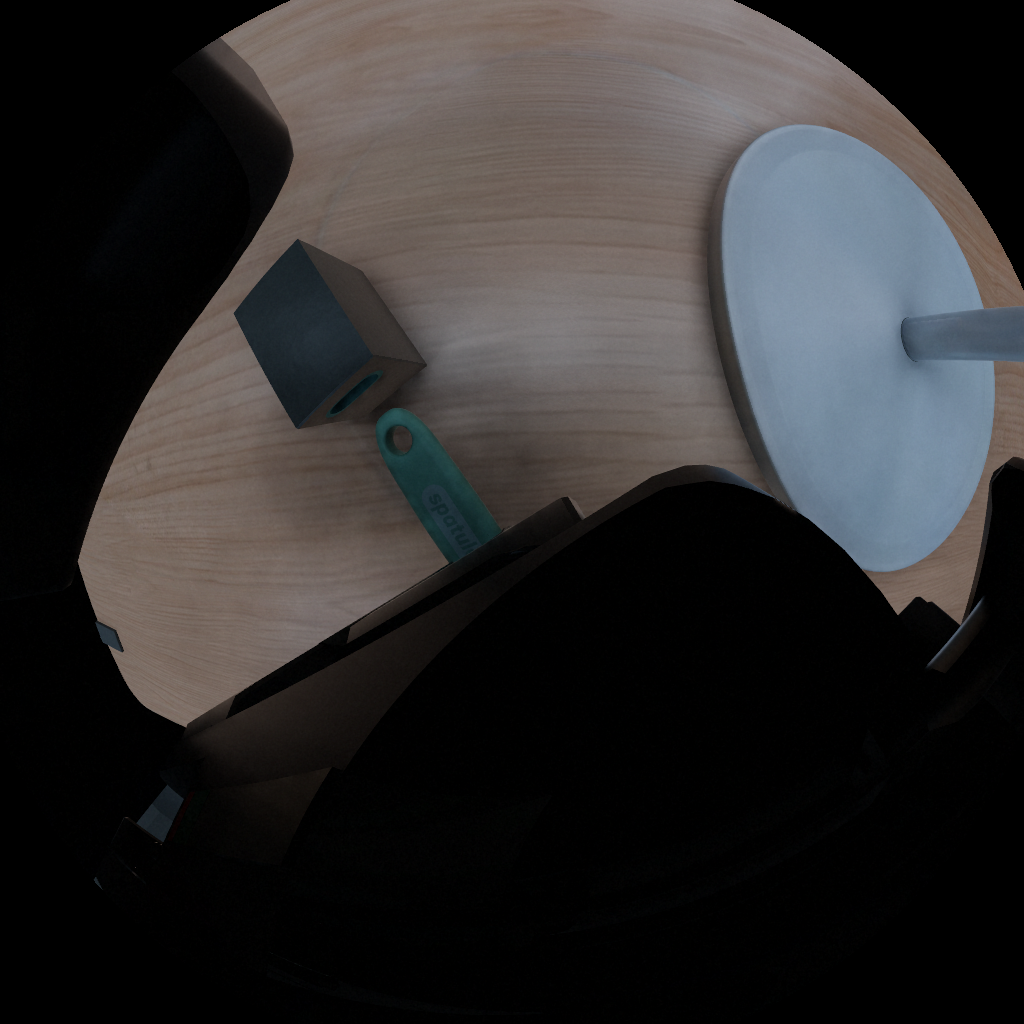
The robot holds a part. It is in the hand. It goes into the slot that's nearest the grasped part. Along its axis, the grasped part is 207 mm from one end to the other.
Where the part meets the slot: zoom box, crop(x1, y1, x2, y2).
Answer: crop(260, 320, 530, 590)
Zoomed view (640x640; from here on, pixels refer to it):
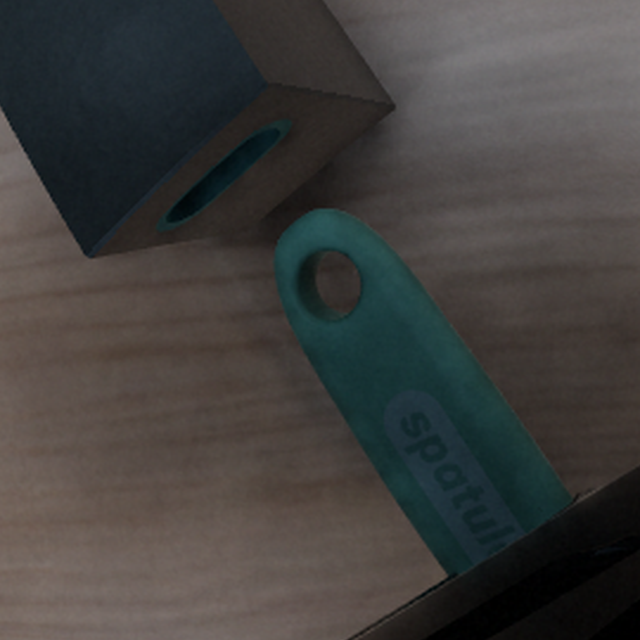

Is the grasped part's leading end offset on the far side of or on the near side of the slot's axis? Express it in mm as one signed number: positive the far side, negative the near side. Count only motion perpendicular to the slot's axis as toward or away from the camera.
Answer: -4

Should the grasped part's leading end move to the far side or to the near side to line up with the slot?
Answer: Far side

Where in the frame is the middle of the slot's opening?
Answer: (222, 176)

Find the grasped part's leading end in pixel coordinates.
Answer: (297, 220)

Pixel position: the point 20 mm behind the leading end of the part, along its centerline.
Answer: (396, 371)

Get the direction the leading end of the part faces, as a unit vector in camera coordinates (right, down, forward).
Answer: [-0.54, -0.82, -0.18]

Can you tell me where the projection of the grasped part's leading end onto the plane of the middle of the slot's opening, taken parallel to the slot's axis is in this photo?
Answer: (247, 145)
